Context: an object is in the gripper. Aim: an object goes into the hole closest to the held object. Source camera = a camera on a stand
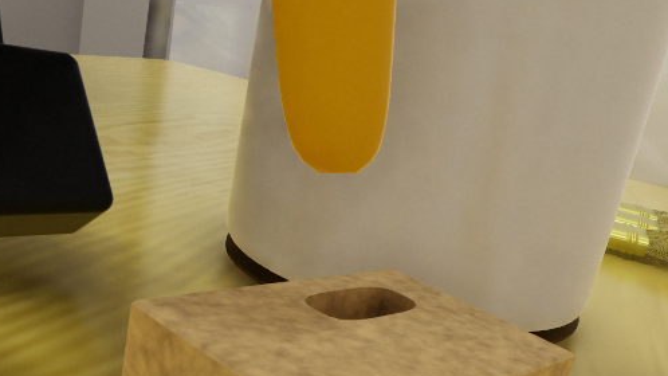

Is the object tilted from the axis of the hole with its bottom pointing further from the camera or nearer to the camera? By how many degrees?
Nearer, 10°
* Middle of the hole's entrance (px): (362, 302)
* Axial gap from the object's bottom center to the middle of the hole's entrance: 23.2 mm
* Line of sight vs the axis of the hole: 71°
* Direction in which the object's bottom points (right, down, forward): [0.00, 0.99, 0.14]
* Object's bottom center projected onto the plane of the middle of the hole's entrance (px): (308, 314)
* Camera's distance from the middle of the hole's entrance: 13.4 cm
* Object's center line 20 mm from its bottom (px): (336, 34)
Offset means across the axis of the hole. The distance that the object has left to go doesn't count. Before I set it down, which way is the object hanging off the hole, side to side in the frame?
Left
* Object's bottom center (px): (337, 172)
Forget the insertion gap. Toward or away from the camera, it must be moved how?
Away from the camera
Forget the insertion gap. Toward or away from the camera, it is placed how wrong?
Too much toward the camera
